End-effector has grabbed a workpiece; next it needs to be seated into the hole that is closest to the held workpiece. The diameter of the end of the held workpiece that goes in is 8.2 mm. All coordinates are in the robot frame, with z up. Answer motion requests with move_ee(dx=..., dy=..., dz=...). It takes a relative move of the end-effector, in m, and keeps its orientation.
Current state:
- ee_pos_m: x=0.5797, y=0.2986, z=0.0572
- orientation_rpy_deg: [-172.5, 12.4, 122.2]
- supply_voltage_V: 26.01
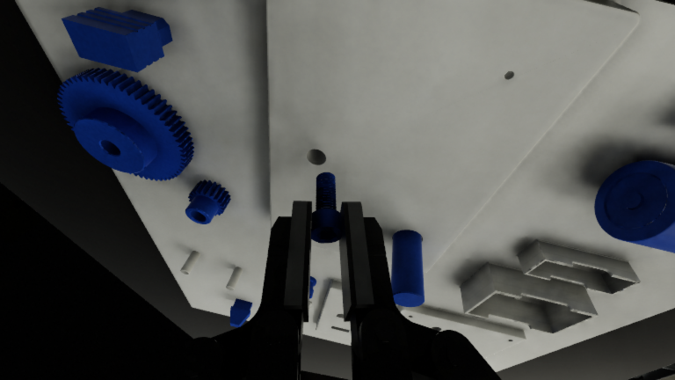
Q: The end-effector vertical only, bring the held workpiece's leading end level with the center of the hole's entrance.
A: move_ee(dx=0.0000, dy=0.0000, dz=-0.0111)
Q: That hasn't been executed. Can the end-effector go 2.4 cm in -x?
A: move_ee(dx=-0.0240, dy=0.0000, dz=0.0000)
